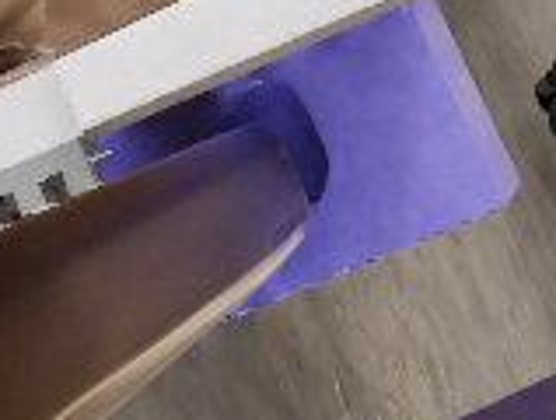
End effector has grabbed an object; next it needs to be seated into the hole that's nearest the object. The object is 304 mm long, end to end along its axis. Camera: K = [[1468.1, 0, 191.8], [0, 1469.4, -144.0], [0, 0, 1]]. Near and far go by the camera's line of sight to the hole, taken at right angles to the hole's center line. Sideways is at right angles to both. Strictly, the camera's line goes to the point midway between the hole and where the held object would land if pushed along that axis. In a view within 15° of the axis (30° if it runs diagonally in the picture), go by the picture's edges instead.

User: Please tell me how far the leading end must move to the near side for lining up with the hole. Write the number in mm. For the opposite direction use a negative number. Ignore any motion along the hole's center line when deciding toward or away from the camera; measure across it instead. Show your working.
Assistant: Leading end at (257, 190), hole at (272, 147)
Gap along the axis ≈ 1.6 mm
Pushed straight in, it lands at (258, 189)
Its miss has a component of 32.4 px to the far side
Scale that way ≈ 4.1 px/mm
Offset = 32.4 / 4.1 = 7.9 mm
So: +7.9

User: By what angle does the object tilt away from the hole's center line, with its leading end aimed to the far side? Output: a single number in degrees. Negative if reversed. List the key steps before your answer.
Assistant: If it were straight, the object would be seen about 19° from end-on
It's seen about 13° from end-on
Its tail end leans 19 - 13 = 6° to the near side, so its leading end points to the far side
So: +6

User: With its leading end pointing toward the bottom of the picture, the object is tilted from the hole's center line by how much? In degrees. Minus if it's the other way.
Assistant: 0

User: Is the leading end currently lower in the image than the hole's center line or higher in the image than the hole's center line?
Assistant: lower

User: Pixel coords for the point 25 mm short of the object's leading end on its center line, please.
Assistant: (234, 204)

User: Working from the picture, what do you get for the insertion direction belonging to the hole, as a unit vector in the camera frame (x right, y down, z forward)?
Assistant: [0.31, 0.05, 0.95]

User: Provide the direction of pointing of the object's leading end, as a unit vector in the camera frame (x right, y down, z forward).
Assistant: [0.24, 0.10, 0.97]

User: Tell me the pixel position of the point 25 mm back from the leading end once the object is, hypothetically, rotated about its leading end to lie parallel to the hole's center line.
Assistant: (225, 210)
